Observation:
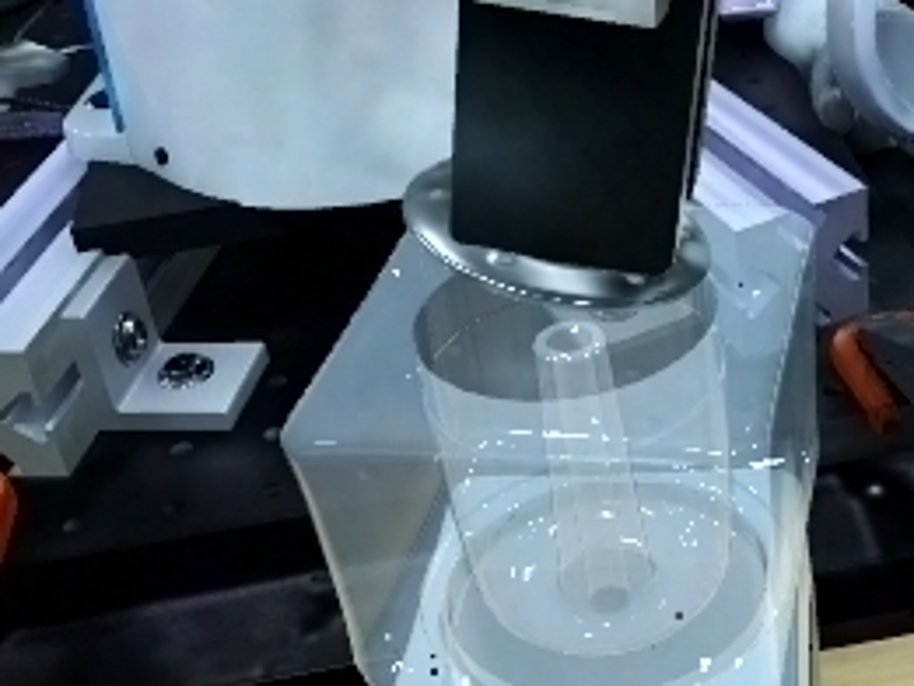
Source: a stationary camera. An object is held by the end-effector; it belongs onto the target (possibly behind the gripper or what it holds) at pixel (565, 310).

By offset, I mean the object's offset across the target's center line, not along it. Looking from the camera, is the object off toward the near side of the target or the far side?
Far side
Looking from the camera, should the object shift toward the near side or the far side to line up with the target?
Near side
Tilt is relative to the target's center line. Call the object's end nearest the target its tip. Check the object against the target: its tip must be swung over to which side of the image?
Right
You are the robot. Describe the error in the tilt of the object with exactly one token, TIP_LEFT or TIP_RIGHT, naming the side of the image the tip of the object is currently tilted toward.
TIP_LEFT
